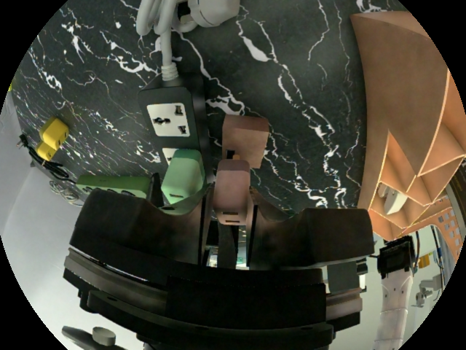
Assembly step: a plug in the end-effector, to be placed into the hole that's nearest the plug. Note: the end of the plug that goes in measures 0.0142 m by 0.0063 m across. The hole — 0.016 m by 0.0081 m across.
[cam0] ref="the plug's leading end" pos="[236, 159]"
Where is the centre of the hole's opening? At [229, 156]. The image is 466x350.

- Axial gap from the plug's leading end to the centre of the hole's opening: 3 mm

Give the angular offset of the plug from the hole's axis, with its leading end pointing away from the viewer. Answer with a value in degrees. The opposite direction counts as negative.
-1.6

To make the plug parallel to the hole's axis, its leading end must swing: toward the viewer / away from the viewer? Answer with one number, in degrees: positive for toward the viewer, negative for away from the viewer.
-1.6
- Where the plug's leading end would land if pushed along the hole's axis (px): [237, 157]
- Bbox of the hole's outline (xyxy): [225, 150, 234, 162]
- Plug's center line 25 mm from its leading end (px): [234, 180]
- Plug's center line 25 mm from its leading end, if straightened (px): [234, 179]

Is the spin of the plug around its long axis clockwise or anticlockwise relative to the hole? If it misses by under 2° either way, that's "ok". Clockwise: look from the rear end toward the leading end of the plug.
Anticlockwise
